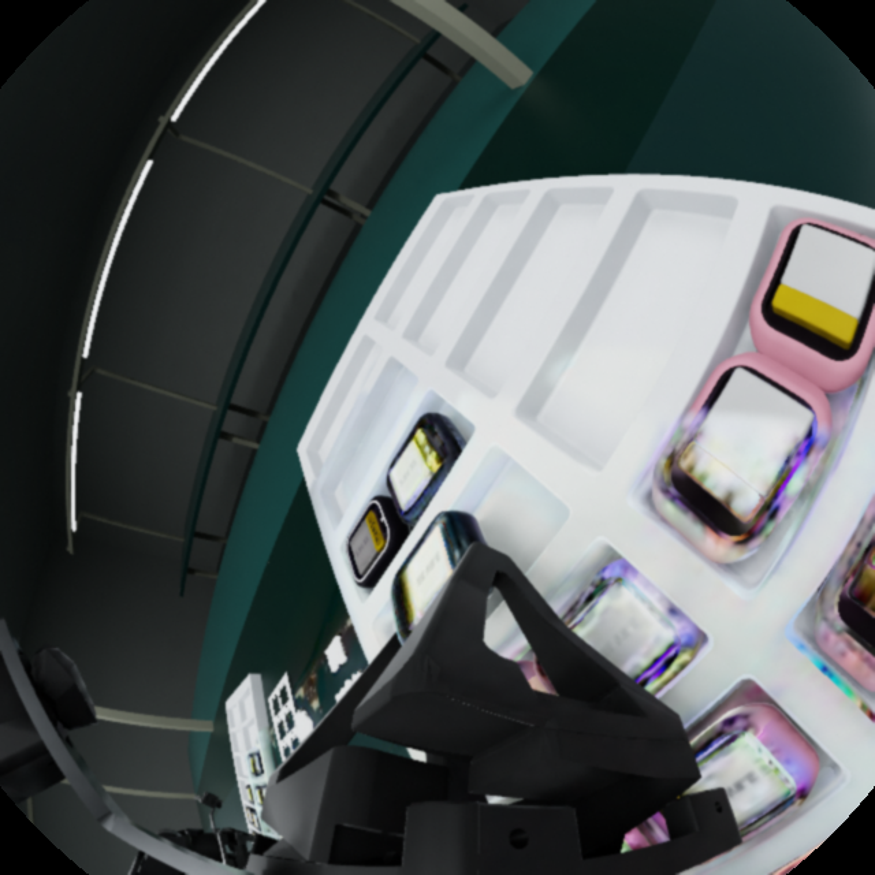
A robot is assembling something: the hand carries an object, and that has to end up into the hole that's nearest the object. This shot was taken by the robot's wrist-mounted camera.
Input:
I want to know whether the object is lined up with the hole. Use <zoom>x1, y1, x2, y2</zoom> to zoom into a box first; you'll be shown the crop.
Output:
<zoom>290, 330, 740, 780</zoom>
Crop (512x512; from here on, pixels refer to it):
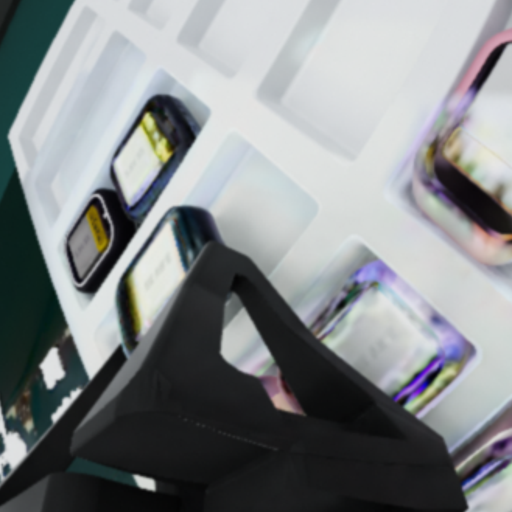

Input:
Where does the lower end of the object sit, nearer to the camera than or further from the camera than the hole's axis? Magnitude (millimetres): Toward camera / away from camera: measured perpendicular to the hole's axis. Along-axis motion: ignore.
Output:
nearer, 9.0 mm

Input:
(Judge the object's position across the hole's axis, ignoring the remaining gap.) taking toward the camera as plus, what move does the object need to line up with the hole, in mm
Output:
-9.0 mm

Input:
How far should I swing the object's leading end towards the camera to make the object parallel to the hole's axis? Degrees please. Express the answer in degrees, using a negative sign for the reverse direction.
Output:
-9

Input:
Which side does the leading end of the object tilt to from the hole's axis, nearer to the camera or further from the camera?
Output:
nearer
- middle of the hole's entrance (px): (177, 292)
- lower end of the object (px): (183, 291)
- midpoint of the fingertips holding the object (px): (182, 302)
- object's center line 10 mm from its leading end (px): (157, 285)
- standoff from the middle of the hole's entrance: 5.5 mm
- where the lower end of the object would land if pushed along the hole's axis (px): (195, 291)
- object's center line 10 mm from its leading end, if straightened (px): (159, 290)
